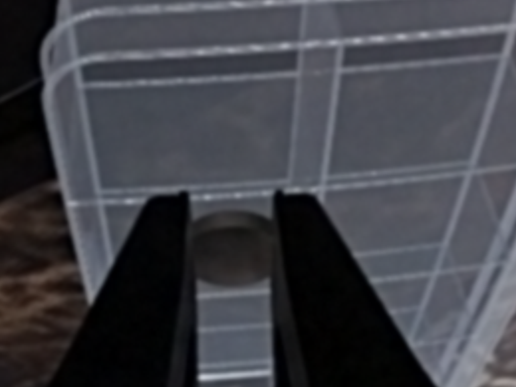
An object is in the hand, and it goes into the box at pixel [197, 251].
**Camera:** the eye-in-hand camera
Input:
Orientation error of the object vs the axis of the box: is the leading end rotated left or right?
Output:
right
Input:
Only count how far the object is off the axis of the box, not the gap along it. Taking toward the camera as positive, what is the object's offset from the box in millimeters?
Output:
11.7 mm
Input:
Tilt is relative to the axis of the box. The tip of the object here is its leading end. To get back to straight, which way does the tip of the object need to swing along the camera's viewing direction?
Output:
Toward the camera
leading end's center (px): (232, 233)
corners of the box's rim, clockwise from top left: (71, 204), (318, 190), (305, 287), (93, 299)
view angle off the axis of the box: 58 degrees
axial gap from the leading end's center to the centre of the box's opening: 5.2 mm
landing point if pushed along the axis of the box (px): (228, 198)
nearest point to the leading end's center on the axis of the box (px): (200, 284)
